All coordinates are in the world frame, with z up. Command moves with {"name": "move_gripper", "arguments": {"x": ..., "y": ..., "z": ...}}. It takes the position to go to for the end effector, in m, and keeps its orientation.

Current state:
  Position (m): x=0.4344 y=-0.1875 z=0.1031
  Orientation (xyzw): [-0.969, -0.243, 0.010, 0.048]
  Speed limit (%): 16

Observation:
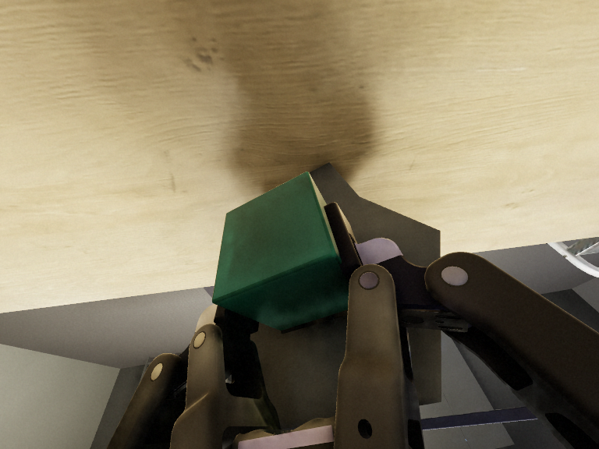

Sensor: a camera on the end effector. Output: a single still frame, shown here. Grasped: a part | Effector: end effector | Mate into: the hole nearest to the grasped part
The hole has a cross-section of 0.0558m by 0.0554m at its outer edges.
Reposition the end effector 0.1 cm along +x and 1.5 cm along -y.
{"name": "move_gripper", "arguments": {"x": 0.4354, "y": -0.2025, "z": 0.1031}}
